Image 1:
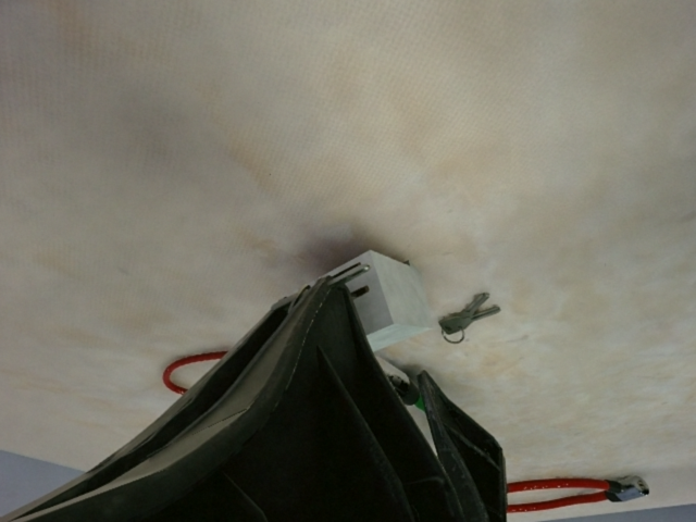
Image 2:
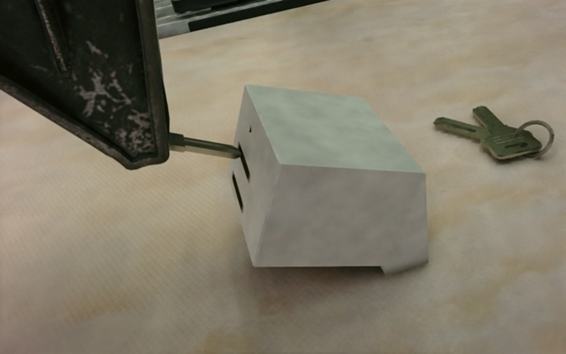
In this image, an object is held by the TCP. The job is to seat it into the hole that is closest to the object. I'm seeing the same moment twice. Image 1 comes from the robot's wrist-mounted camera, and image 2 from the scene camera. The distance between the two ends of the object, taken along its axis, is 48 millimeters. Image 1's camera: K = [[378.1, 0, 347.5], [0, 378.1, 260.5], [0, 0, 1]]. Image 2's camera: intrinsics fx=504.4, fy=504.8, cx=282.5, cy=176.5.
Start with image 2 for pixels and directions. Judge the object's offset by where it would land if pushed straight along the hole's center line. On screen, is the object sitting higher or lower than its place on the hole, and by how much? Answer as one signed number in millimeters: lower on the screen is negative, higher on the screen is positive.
+3 mm
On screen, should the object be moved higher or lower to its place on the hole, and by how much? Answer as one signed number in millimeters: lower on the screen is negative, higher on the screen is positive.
-3 mm
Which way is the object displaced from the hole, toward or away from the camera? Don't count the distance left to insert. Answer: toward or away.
away
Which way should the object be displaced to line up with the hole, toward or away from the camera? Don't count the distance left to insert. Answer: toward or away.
toward
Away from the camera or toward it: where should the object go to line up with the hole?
Toward it
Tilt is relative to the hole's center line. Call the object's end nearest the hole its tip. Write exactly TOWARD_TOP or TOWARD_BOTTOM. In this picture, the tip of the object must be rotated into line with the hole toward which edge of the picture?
TOWARD_TOP
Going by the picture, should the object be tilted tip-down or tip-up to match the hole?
tip-up
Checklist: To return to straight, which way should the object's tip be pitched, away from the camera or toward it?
The tip should be pitched 3.0° toward the camera.
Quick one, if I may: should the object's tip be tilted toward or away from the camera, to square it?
Toward
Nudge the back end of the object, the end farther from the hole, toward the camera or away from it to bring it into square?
Away from it
